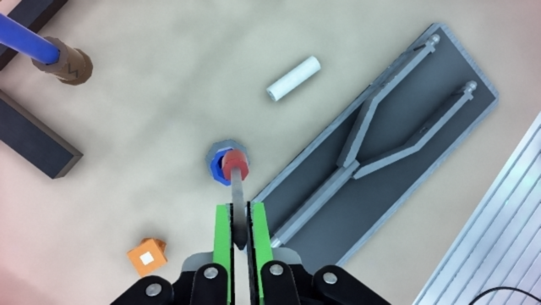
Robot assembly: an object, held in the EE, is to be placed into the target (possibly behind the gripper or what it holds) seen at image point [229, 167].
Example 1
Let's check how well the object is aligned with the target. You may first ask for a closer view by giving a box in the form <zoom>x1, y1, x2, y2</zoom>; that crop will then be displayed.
<zoom>180, 100, 280, 200</zoom>
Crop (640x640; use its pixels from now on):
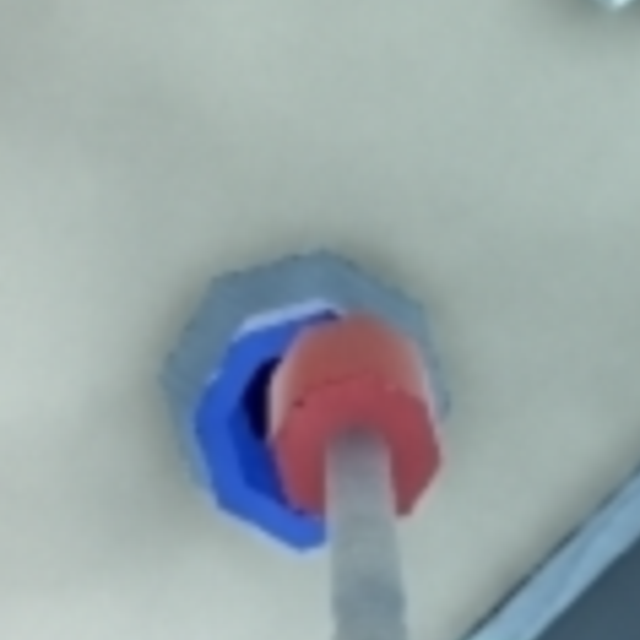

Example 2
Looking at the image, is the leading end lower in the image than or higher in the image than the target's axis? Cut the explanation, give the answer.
higher

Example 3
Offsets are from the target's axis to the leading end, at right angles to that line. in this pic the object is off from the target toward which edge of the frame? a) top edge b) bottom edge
a

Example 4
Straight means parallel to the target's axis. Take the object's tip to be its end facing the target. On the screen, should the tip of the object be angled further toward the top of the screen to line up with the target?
No

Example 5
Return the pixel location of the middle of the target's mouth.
(315, 430)

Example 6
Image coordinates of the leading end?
(351, 387)

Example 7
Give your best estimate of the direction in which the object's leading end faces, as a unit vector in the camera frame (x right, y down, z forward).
[-0.13, -0.33, 0.93]

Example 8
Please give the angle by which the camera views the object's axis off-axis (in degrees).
21

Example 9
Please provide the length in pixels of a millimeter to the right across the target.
7.6

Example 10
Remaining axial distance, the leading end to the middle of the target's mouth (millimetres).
Hard to tell when looking along the axis: about 19 to 47 mm. A look from the side would help.

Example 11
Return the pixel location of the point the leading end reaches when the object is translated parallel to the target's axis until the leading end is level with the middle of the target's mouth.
(345, 376)

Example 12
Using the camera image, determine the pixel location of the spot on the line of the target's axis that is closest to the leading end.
(319, 446)
